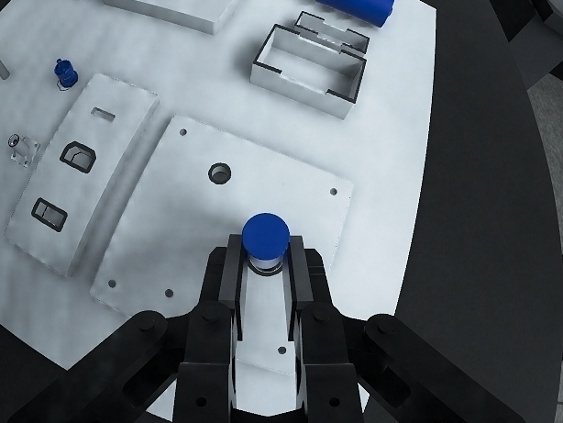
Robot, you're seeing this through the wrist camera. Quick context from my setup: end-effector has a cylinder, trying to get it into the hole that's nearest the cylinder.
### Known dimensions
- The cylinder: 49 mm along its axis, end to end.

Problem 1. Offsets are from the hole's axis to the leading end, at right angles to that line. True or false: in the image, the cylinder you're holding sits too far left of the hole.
True
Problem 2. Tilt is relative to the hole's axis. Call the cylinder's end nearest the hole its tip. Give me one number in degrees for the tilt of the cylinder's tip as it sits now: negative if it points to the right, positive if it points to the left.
-7°
